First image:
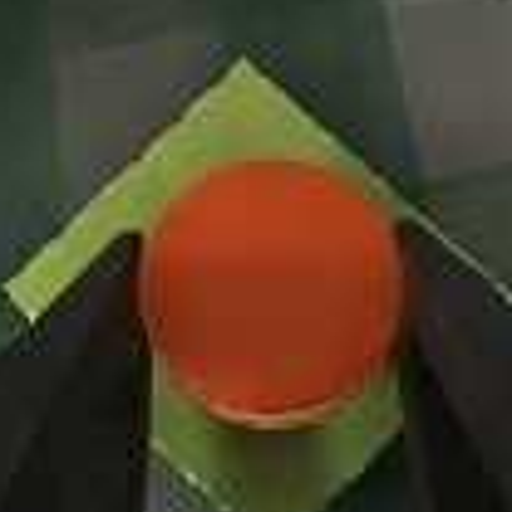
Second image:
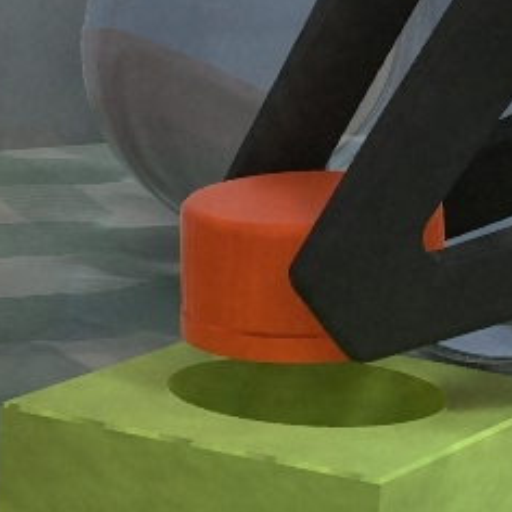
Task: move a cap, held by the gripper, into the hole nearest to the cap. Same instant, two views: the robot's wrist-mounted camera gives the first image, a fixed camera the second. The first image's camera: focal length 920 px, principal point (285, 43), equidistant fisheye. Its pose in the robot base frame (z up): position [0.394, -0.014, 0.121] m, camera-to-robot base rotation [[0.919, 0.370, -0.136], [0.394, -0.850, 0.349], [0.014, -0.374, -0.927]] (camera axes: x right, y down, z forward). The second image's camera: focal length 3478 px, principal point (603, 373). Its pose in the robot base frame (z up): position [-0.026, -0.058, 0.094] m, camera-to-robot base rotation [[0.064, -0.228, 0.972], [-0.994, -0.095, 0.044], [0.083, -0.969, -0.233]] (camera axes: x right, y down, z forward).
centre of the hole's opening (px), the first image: (272, 309)
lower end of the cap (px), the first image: (271, 307)
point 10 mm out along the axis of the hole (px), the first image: (272, 302)
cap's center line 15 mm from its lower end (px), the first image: (270, 282)
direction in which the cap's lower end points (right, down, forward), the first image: [-0.01, 0.47, 0.88]
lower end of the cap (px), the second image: (316, 327)
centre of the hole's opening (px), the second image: (308, 390)
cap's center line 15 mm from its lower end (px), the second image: (311, 208)
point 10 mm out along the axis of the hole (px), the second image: (313, 312)
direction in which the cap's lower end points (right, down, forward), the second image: [0.01, 0.96, 0.27]
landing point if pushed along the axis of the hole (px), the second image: (311, 391)
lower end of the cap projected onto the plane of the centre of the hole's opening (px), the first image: (271, 312)
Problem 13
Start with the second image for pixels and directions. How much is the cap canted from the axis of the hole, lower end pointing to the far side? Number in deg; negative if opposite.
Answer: 2
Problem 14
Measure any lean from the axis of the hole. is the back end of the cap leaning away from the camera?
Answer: no
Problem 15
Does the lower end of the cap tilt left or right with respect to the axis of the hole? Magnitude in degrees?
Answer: right, 6°
